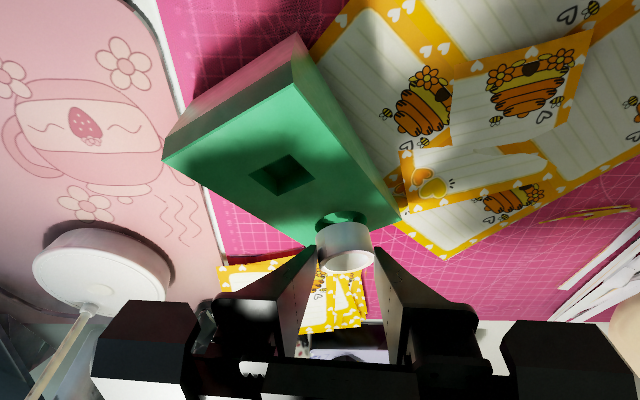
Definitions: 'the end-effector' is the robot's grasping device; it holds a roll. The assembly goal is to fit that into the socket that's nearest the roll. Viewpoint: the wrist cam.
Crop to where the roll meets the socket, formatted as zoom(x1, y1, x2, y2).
zoom(290, 170, 400, 280)
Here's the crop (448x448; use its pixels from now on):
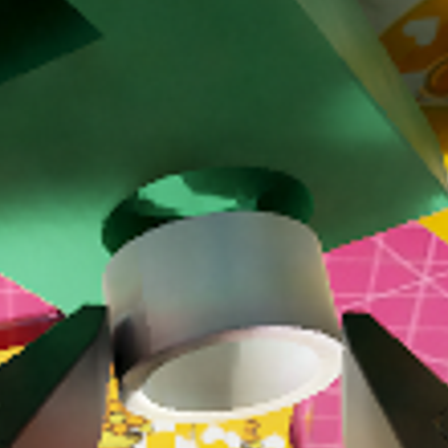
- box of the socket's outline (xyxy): [100, 166, 314, 272]
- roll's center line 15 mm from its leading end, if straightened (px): (228, 355)

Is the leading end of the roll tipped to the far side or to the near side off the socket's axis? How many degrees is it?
far side, 1 degree
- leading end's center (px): (211, 267)

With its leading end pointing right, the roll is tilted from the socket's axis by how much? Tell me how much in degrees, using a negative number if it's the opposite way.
0
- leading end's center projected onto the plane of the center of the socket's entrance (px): (201, 214)
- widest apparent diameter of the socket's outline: 216 px
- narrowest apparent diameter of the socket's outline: 101 px
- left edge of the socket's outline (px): (101, 242)
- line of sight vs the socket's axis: 62 degrees
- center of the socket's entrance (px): (207, 223)
